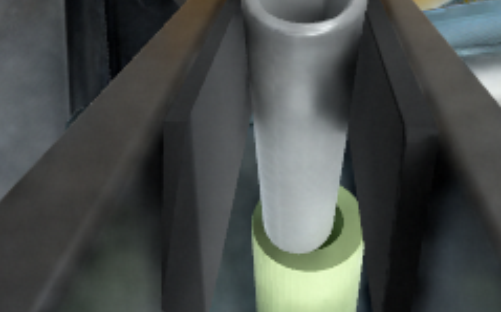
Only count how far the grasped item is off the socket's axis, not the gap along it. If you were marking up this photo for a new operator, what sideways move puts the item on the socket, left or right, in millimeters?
Right, 3 mm
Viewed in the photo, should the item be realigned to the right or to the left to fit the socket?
Right
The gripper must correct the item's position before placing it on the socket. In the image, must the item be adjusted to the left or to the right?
To the right
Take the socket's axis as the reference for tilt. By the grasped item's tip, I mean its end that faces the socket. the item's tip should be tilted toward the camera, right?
yes
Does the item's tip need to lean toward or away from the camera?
It needs to lean toward the camera.
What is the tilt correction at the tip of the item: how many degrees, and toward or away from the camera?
15° toward the camera
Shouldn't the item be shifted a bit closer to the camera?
No
